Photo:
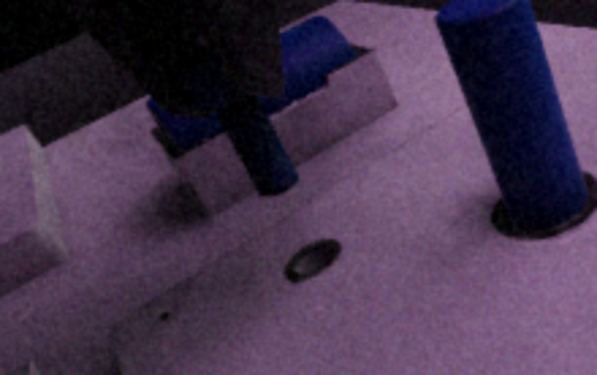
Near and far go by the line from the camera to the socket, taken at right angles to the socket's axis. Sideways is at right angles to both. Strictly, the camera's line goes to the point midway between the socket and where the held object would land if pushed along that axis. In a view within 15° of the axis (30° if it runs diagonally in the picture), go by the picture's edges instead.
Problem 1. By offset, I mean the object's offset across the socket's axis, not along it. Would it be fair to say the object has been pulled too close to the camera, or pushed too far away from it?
pulled

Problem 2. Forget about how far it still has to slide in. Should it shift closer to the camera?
No

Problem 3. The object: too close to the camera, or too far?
Too close

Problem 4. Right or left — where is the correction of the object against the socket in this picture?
Left
